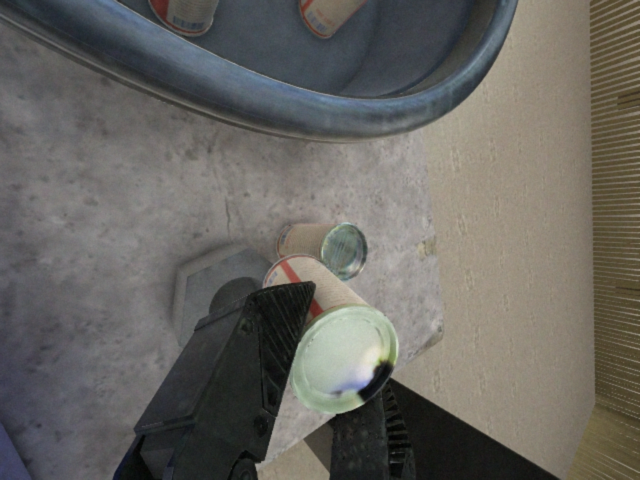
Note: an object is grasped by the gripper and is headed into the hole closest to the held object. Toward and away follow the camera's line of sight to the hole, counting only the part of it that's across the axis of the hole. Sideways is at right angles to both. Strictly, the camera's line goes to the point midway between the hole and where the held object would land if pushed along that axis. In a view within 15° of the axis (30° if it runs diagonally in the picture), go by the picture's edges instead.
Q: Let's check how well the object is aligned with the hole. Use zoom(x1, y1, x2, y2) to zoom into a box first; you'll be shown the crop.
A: zoom(160, 90, 480, 410)
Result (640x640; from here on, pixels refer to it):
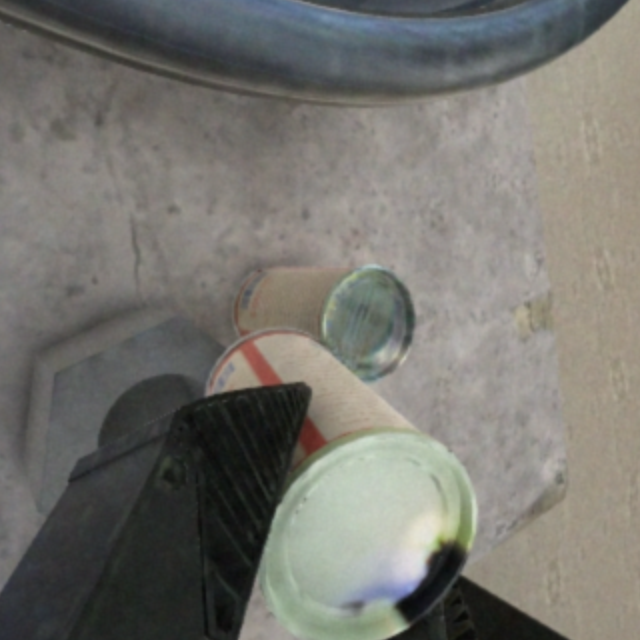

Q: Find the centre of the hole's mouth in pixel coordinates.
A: [166, 438]

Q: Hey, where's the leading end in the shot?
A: [275, 394]

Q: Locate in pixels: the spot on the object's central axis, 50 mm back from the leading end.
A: [318, 459]

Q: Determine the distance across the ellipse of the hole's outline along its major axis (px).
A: 140 px

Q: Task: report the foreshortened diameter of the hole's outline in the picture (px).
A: 119 px

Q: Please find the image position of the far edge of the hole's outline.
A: [216, 464]

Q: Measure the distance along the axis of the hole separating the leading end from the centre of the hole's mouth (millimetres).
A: 44.0 mm

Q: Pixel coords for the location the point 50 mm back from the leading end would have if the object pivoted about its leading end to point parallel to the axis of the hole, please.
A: [360, 428]

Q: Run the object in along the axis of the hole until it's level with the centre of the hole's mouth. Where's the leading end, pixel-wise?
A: [225, 374]

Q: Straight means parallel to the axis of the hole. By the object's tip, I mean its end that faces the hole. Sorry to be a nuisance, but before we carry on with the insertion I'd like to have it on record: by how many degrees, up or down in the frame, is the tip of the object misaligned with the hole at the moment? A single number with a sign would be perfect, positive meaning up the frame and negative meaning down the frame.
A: +15.4°

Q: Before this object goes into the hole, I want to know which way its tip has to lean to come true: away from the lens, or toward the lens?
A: Toward the lens

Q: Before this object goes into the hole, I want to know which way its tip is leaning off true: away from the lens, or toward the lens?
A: Away from the lens

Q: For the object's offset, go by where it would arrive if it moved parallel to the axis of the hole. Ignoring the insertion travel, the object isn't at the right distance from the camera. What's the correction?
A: Bring it closer to the camera.
